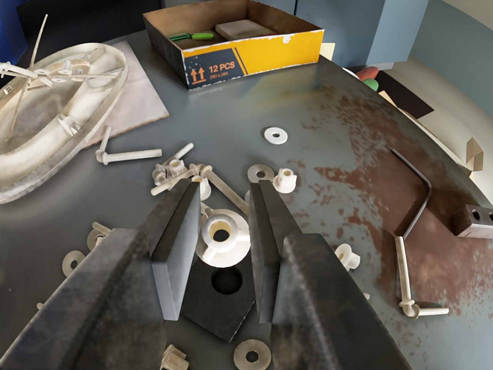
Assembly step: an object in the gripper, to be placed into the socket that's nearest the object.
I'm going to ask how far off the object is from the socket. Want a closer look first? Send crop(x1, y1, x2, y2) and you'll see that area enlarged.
crop(120, 160, 300, 340)
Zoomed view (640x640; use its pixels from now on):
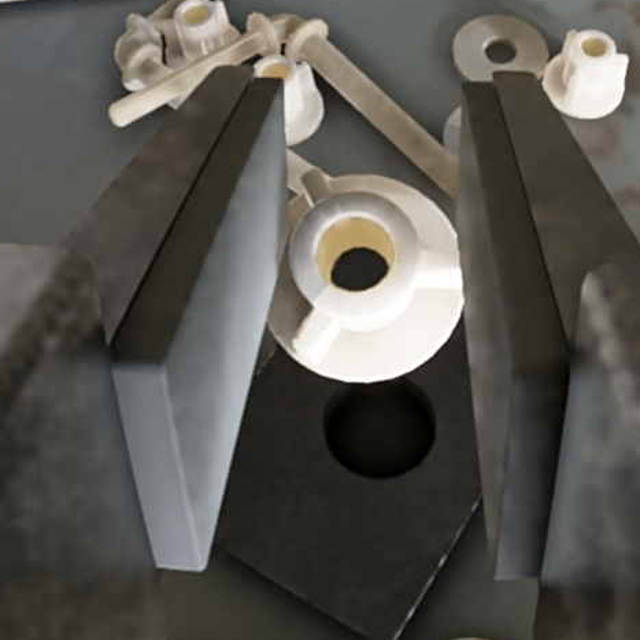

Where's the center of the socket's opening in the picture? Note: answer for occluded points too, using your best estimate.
[379, 424]

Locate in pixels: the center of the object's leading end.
[361, 278]

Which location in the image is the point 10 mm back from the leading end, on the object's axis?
[358, 266]

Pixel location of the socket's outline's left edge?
[322, 421]

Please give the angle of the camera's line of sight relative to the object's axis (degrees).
8

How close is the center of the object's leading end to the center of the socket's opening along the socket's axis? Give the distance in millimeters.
Can't tell exactly when looking along the axis: about 84 to 105 mm. A side view would settle it.

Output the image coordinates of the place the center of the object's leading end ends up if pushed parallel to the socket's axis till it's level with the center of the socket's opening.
[379, 457]

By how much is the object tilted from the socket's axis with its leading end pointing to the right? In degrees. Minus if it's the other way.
-1

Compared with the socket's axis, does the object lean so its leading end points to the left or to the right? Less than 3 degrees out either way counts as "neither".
neither

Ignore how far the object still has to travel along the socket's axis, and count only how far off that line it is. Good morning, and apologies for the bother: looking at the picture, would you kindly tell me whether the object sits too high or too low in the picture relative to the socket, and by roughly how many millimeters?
Too low, by 7.6 mm

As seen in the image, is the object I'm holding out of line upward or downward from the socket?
downward

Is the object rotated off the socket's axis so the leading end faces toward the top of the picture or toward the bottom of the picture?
up

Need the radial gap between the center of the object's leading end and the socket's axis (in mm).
7.6
